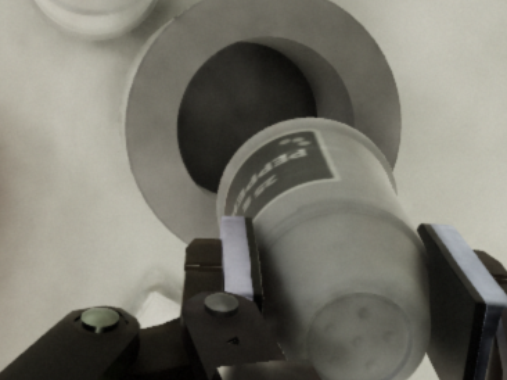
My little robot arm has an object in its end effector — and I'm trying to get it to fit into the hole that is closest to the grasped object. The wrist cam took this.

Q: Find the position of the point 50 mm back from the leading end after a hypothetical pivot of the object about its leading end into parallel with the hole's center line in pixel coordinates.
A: [372, 244]
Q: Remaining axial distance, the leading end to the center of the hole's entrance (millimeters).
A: Can't tell exactly from nearly end-on: roughly 0 to 18 mm. A look from the side would help.
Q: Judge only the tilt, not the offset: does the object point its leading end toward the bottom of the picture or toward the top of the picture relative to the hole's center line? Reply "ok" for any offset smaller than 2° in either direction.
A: Up
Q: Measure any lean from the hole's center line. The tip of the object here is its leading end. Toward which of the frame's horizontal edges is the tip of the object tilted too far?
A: Toward the top edge
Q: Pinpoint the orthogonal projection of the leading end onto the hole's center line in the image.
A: [279, 132]
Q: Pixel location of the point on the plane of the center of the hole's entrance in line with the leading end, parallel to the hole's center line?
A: [292, 195]
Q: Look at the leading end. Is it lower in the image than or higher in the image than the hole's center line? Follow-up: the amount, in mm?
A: Lower, 18.8 mm
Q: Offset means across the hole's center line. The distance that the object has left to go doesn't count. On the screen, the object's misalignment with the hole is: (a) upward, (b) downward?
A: (b) downward
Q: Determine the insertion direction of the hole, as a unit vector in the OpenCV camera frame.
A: [-0.14, -0.11, 0.98]
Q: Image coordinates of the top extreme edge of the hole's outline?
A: [267, 36]
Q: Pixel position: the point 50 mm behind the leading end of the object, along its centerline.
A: [337, 287]
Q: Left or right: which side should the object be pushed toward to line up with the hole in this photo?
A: left
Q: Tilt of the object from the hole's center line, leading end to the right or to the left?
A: Right
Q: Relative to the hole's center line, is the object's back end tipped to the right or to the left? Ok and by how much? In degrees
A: Left, 7°
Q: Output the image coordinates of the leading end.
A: [306, 203]
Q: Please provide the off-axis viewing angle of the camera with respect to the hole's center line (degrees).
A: 13°
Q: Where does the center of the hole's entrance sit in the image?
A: [267, 128]
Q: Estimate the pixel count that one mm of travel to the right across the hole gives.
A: 3.6
